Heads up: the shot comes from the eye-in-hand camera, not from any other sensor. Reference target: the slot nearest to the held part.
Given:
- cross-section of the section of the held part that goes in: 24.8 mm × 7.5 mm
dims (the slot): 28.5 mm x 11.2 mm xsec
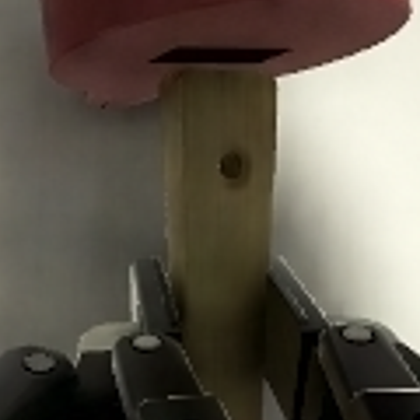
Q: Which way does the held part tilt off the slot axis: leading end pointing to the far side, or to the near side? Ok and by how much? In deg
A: 4° to the near side

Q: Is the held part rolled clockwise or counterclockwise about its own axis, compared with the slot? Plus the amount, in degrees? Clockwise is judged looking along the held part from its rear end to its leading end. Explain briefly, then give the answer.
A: Across its leading end, its midline runs from (170, 69) to (264, 73)
Matched to the slot, that would run from (169, 69) to (264, 72)
So it's rolled about 1° clockwise
Final answer: 1° clockwise
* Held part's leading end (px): (218, 71)
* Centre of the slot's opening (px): (221, 55)
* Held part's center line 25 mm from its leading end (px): (221, 194)
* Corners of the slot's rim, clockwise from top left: (145, 63), (175, 46), (296, 48), (260, 63)
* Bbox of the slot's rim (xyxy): [145, 46, 296, 63]
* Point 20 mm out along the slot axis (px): (231, 155)
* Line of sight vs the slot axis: 77°
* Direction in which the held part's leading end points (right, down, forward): [-0.04, -0.99, -0.10]
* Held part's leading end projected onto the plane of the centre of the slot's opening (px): (217, 59)
